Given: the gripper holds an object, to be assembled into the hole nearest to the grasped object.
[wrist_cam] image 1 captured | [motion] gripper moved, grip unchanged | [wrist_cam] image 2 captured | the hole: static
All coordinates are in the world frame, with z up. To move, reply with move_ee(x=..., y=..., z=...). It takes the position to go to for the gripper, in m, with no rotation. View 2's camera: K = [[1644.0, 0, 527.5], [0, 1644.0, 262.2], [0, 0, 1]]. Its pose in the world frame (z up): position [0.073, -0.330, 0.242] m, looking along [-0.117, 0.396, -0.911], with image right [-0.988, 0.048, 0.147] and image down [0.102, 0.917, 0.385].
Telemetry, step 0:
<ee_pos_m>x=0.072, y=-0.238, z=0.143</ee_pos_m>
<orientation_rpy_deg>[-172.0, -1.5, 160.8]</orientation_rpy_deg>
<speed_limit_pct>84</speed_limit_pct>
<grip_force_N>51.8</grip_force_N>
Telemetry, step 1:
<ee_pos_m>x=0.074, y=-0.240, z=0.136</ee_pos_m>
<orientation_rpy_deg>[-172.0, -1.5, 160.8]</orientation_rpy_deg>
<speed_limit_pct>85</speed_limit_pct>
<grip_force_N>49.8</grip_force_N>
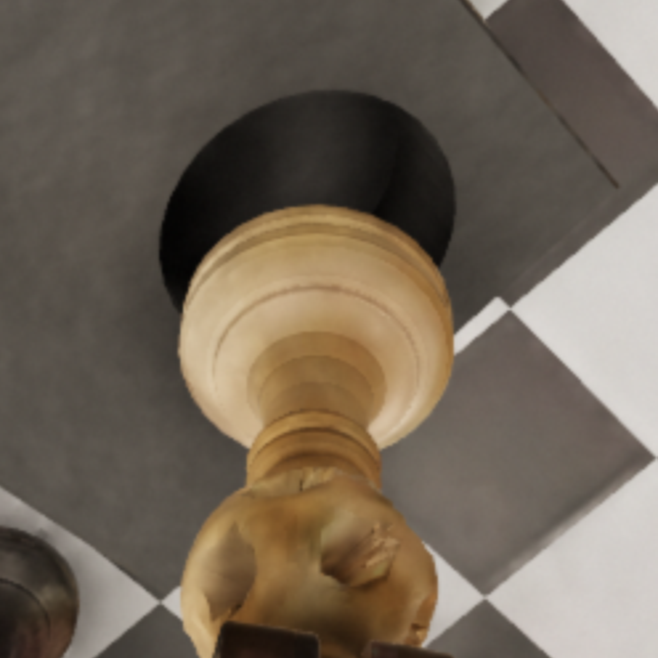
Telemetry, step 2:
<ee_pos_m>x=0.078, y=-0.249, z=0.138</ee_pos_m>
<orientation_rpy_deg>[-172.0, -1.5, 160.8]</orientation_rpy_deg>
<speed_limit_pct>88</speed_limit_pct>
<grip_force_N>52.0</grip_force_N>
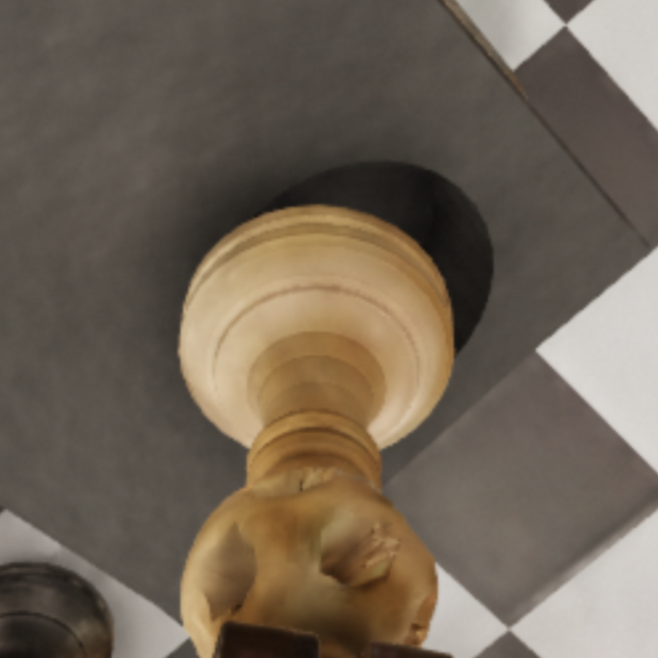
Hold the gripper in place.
move_ee(x=0.078, y=-0.249, z=0.138)
